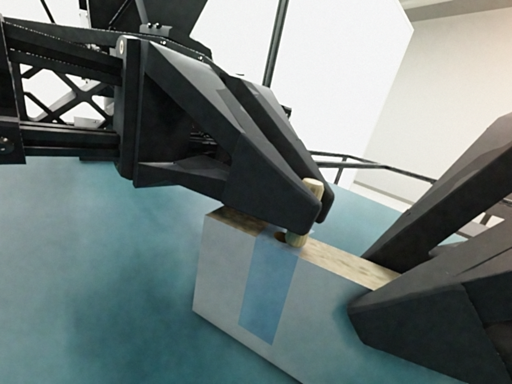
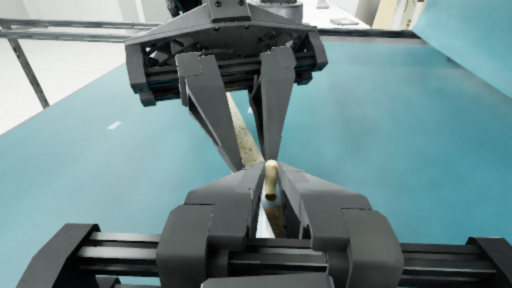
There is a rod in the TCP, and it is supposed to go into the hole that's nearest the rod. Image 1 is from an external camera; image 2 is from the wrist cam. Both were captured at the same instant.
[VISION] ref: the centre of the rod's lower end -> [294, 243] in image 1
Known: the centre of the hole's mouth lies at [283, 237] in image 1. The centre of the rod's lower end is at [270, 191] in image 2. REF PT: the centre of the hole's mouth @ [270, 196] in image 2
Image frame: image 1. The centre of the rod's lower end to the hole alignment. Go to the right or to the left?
Left
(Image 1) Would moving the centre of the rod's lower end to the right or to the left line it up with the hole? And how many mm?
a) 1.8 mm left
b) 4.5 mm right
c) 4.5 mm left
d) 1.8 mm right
c
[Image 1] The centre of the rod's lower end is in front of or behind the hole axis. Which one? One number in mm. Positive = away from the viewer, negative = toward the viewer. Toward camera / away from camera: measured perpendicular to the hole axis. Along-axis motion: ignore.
-1.9
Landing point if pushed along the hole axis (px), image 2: [270, 191]
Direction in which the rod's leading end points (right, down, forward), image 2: [-0.01, 0.81, 0.59]
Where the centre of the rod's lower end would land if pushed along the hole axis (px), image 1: [294, 243]
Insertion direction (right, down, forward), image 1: [-0.21, 0.92, 0.34]
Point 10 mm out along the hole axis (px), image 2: [271, 185]
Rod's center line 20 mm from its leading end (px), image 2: [271, 168]
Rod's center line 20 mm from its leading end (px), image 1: [309, 194]
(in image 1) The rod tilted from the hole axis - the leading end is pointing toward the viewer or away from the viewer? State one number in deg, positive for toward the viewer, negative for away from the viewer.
0
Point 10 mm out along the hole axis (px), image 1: [290, 214]
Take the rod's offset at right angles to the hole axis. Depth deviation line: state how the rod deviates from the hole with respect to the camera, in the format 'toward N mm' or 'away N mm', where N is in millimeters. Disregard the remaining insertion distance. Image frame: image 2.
away 4.8 mm
